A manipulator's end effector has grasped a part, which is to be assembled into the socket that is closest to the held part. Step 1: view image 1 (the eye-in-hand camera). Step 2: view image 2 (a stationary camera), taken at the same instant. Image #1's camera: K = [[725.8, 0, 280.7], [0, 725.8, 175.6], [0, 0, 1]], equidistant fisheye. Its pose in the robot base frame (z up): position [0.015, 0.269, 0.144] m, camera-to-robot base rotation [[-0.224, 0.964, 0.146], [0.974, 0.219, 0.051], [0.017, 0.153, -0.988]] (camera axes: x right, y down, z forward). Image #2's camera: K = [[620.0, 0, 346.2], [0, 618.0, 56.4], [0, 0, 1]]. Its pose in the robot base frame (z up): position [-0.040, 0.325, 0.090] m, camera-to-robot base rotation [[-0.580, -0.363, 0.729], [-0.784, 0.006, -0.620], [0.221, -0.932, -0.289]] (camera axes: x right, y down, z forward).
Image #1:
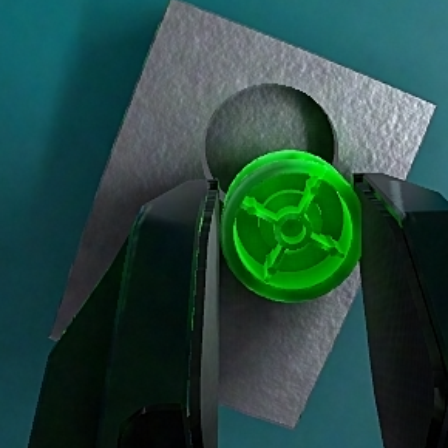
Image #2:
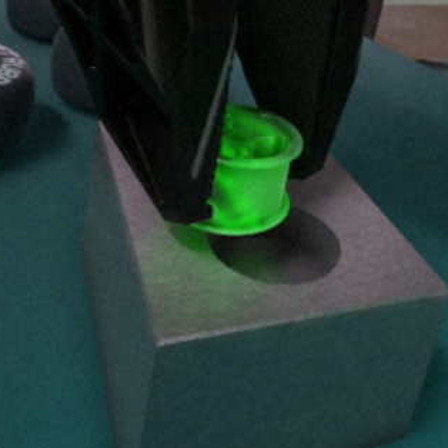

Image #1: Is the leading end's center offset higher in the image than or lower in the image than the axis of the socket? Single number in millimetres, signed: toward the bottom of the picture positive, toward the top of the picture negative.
9

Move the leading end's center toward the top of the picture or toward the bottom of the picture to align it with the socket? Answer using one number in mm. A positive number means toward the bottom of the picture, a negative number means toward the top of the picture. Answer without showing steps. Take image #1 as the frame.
-9

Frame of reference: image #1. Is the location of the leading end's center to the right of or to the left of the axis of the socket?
right

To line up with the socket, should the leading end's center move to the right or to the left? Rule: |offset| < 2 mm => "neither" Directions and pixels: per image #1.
left

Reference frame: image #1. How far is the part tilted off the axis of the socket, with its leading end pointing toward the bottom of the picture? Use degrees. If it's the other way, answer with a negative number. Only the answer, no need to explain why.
1.0

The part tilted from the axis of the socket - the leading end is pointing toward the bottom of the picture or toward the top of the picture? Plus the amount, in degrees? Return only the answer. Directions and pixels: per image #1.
1.0° down

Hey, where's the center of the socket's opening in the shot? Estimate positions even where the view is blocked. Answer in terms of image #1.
(269, 153)

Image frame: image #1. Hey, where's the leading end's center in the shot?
(288, 215)

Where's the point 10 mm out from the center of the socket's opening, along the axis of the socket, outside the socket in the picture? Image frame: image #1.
(270, 161)

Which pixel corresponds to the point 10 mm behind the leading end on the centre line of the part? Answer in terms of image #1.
(292, 229)

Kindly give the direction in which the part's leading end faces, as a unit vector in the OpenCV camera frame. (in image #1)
[-0.04, -0.14, 0.99]

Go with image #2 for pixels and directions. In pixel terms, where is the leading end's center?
(227, 197)

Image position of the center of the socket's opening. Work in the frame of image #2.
(275, 239)

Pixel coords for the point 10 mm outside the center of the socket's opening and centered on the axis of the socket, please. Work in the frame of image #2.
(287, 185)

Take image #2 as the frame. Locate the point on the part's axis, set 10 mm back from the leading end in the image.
(237, 144)

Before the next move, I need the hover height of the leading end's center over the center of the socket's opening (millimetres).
3

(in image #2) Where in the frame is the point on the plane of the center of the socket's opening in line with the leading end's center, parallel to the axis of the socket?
(224, 215)

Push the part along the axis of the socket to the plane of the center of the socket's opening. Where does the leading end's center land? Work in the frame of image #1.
(288, 211)
